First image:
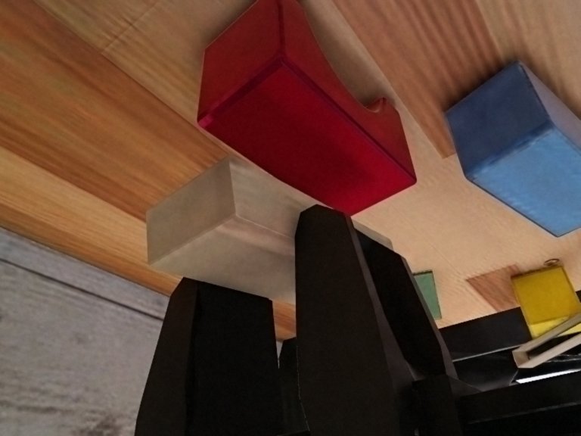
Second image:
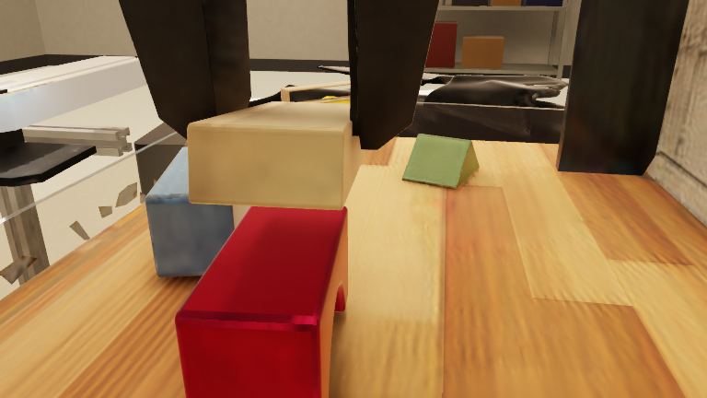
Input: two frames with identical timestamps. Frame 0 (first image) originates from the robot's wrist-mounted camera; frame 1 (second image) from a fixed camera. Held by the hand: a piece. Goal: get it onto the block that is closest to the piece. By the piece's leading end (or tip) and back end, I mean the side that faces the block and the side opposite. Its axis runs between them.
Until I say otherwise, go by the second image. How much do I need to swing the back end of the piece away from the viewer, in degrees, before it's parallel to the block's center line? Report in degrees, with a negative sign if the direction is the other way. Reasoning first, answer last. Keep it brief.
If it were straight, the piece would be seen about 71° from end-on
It's seen about 79° from end-on
Its back end leans 79 - 71 = 8° away from the viewer, so its leading end points toward the viewer
Final answer: -8
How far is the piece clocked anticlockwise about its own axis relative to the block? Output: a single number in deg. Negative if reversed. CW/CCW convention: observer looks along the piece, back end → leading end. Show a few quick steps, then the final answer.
Across its leading end, its midline runs from [241, 170] to [357, 175]
Matched to the block, that would run from [241, 170] to [357, 175]
So it's rolled about 0°
Final answer: 0
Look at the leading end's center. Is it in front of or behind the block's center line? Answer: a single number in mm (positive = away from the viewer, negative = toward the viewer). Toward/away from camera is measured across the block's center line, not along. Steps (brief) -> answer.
The second image: leading end at [298, 172], block at [277, 247]
The first image: leading end at [284, 226], block at [317, 158]
Let g be the gap along the axis, d the offset away from the second image's camera, and s the offset to the right in the second image
s ≈ 5.6 mm
In the second image it looks 15.8 mm out along the axis: 0.9 g + 0.45 d - 0.01 s = 15.8
In the first image it looks -9.6 mm across the axis (right is positive): 0.73 d - 0.69 s = -9.6
Solving: g = 21.5 mm, d = -7.9 mm
Final answer: -7.9
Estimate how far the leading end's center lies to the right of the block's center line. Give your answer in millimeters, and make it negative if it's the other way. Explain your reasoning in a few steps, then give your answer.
Leading end at [298, 172], block at [277, 247]
Gap along the axis ≈ 21.7 mm
Pushed straight on, it lands at [302, 261]
Its miss has a component of 23.6 px to the right
Scale that way ≈ 4.24 px/mm
Offset = 23.6 / 4.24 = 5.6 mm
Final answer: 5.6
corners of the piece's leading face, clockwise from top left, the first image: [145, 209], [228, 151], [391, 239], [318, 270]
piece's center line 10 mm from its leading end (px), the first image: [289, 264]
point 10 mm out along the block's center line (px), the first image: [320, 187]
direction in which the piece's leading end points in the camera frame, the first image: [-0.12, -0.87, 0.48]
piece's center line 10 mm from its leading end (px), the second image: [298, 126]
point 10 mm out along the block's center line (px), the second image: [275, 209]
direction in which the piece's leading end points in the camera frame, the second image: [-0.02, 0.97, 0.24]
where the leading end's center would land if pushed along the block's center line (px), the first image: [281, 158]
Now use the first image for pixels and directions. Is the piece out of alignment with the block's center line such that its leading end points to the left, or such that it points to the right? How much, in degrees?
left, 4°
